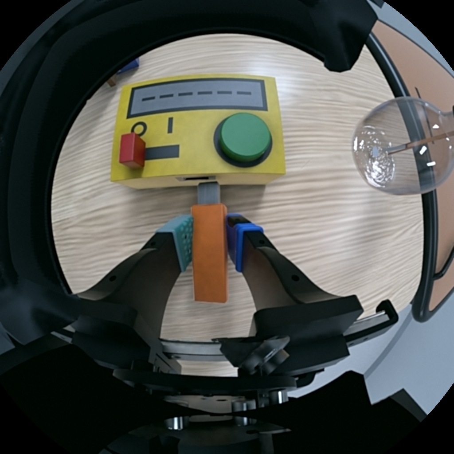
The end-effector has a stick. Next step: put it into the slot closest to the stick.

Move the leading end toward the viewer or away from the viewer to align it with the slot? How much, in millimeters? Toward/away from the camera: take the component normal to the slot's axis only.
Unclear from this view: probably between 10.0 mm toward and 5.0 mm away. A closer look or another angle would help.
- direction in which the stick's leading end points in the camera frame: [-0.02, -1.00, 0.04]
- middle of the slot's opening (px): x=196, y=178
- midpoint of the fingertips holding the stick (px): x=211, y=222
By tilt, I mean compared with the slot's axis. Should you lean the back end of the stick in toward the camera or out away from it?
away
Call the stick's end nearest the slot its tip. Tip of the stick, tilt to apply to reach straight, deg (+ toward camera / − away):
7°
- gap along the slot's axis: 3.0 mm
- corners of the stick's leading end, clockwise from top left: x=197, y=182, x=217, y=180, x=219, y=182, x=200, y=184
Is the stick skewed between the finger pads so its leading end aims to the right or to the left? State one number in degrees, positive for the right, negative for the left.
0
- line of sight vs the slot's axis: 80°
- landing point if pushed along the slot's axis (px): x=208, y=177
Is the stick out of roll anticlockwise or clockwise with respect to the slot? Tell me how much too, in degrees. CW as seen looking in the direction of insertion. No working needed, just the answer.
14° anticlockwise
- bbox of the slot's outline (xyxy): [183, 176, 208, 180]
